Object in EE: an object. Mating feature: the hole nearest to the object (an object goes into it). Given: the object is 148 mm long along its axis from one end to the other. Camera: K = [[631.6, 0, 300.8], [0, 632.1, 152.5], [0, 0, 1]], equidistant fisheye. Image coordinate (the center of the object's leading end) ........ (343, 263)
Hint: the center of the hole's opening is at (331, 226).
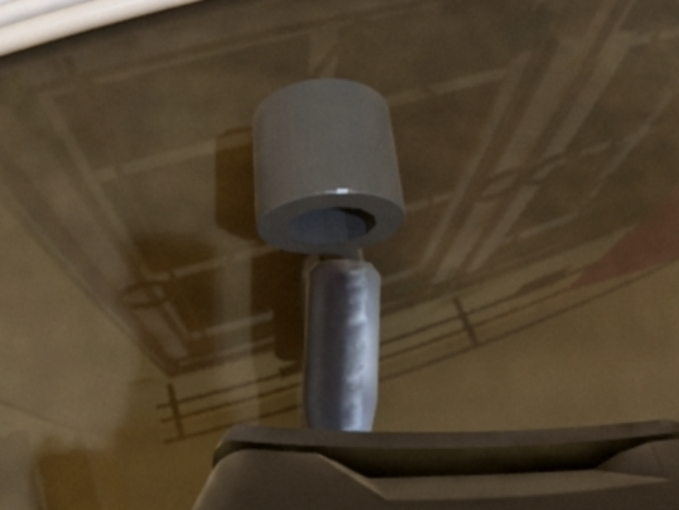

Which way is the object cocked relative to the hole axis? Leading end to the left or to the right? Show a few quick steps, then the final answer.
Leading end at (343, 263)
30 mm back along its center line: (340, 393)
If it were straight, that would be at (356, 391)
The difference has a component of 15.5 px to the left
At about 4.55 px/mm, that's 15.5 / 4.55 = 3.4 mm
Its back end leans asin(3.4 / 30) = 7° that way, so its leading end points to the right
=> right
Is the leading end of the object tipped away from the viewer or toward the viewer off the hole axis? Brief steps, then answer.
If it were straight, the object would be seen about 70° from end-on
It's seen about 83° from end-on
Its back end leans 83 - 70 = 13° away from the viewer, so its leading end points toward the viewer
=> toward
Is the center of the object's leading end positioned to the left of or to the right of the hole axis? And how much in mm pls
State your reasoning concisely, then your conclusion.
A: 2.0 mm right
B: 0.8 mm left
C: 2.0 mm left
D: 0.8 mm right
Leading end at (343, 263), hole at (331, 226)
Gap along the axis ≈ 8.7 mm
Pushed straight in, it lands at (340, 229)
Its miss has a component of 8.7 px to the right
Scale that way ≈ 4.26 px/mm
Offset = 8.7 / 4.26 = 2.0 mm
=> A
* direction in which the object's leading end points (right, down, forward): [0.03, -0.95, 0.30]
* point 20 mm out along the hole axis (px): (339, 308)
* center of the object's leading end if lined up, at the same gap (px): (334, 261)
